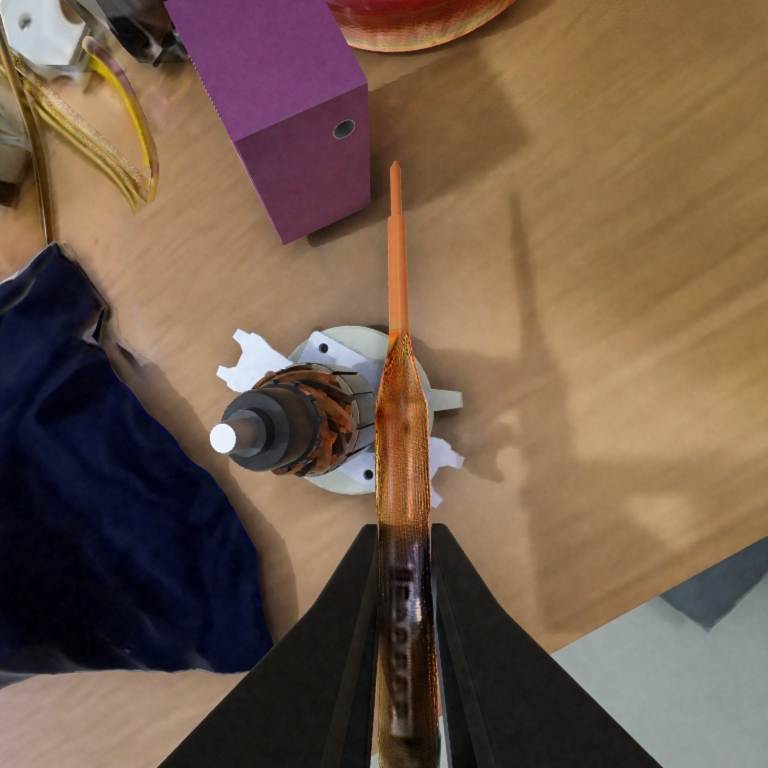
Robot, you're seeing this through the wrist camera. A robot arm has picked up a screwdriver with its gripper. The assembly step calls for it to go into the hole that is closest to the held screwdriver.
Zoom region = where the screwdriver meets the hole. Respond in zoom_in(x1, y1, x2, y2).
zoom_in(280, 50, 550, 320)
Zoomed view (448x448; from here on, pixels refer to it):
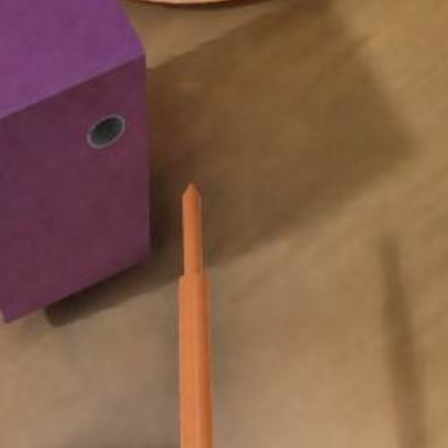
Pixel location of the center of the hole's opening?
(106, 131)
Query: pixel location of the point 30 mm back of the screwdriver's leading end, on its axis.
(195, 378)
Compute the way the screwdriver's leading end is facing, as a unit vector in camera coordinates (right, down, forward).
[-0.02, -0.99, 0.10]
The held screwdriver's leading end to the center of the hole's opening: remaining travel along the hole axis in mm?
12.6 mm
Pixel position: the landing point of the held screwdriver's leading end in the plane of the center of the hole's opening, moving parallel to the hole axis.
(154, 115)
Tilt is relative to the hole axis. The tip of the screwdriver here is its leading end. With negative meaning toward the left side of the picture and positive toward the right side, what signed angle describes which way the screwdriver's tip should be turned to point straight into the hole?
-25°
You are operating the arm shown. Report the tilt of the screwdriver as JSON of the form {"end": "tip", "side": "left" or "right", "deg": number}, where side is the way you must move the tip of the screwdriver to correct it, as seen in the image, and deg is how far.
{"end": "tip", "side": "left", "deg": 25}
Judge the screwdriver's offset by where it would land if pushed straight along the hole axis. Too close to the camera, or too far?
Too far.
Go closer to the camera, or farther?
Closer.
